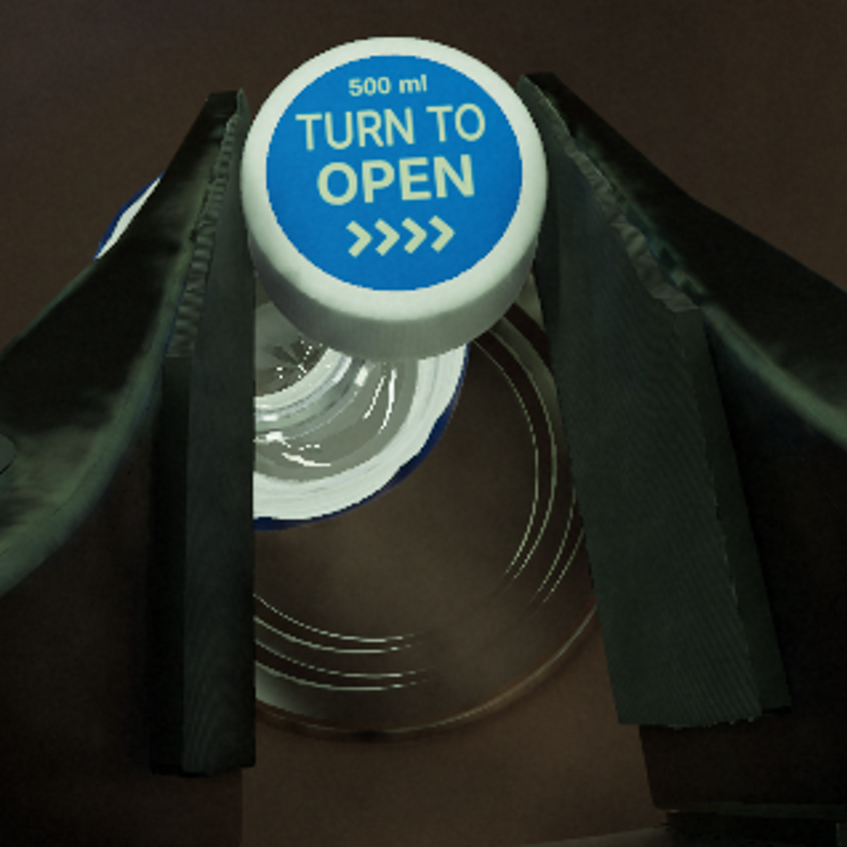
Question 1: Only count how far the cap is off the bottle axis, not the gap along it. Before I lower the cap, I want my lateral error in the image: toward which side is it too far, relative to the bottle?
The right.

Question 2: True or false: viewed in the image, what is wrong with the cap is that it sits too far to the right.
True

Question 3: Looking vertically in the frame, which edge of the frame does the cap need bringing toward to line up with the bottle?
The bottom edge

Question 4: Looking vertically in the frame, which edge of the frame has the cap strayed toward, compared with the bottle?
The top edge

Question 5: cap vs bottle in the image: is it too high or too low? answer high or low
high

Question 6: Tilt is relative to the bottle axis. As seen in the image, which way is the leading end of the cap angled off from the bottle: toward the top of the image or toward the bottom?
bottom

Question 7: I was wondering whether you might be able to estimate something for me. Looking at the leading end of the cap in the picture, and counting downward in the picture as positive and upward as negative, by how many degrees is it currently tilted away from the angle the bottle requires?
+11°

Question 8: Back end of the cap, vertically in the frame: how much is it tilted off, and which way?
11°, up
